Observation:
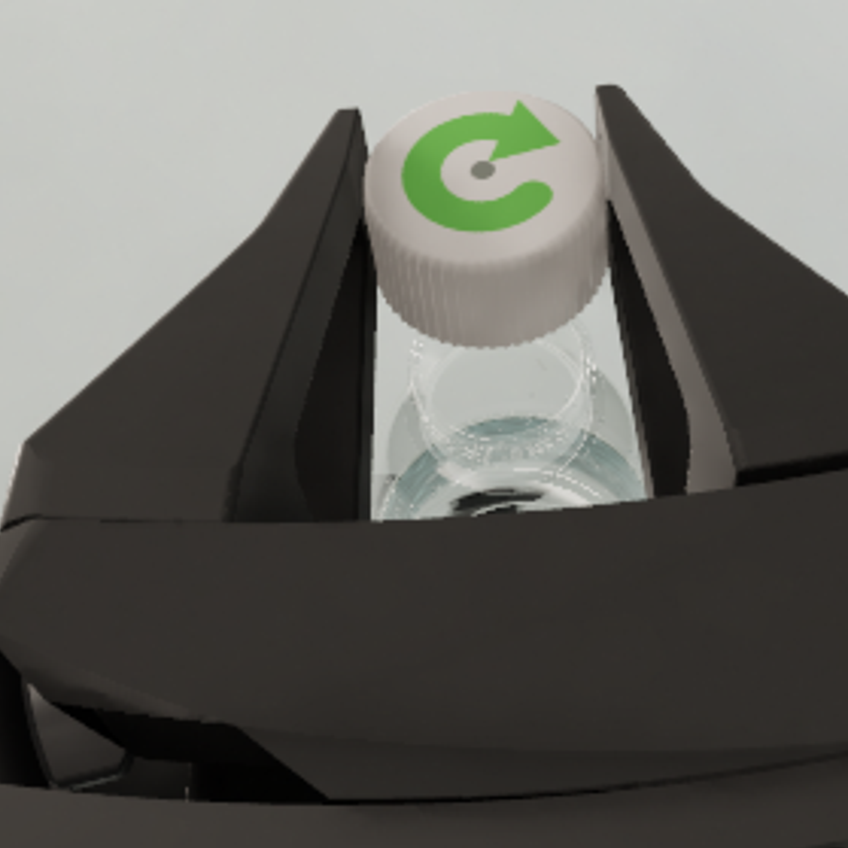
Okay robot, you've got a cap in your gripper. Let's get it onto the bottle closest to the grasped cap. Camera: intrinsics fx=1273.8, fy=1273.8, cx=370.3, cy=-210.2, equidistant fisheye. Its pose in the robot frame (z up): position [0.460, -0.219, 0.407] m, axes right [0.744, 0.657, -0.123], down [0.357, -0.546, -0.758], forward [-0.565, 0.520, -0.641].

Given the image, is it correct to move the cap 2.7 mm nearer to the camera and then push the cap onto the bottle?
Not yet. Swing the cap's back end 10° nearer to the camera, pivoting on its leading end. Then make that move, and push it straight on.
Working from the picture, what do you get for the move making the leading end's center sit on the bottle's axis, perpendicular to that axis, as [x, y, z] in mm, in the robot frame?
[1.7, -2.1, 0.0]
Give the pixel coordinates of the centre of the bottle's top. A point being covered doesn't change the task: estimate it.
[500, 361]
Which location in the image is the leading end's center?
[491, 253]
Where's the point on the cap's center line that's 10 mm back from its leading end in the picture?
[486, 205]
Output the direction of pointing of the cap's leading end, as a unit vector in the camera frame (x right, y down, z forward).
[0.12, 0.86, 0.50]
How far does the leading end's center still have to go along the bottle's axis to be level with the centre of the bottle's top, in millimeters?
30.5 mm
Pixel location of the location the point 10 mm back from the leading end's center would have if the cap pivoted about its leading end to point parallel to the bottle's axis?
[487, 216]
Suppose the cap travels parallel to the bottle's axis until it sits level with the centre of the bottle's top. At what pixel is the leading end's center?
[500, 346]
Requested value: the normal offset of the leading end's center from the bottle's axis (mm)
2.7 mm
